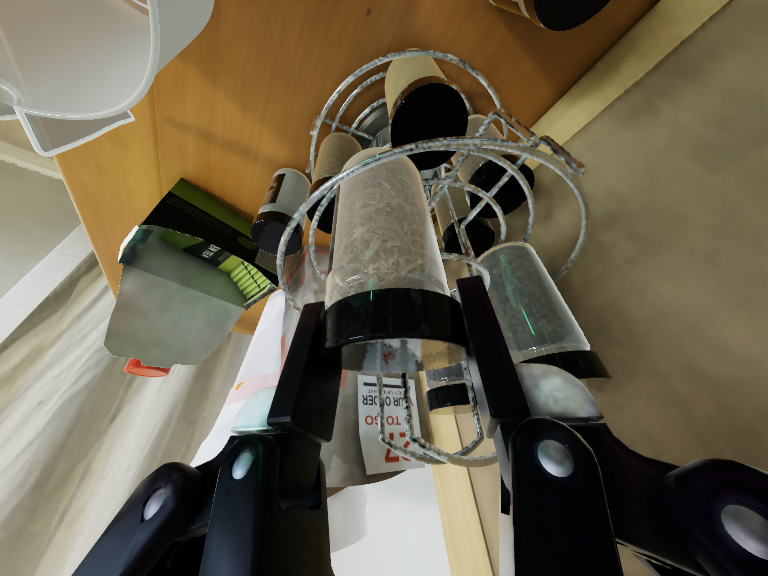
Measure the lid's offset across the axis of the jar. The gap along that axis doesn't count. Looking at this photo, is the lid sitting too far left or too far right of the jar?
It's sitting too far right.
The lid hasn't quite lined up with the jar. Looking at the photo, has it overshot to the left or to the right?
It has overshot to the right.
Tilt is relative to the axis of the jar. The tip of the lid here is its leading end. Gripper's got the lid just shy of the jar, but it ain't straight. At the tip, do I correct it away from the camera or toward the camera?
Away
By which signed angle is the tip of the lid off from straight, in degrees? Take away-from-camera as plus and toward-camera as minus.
-6°
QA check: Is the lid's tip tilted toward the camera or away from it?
The tip is tilted 6° toward the camera.
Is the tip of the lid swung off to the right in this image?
Yes.
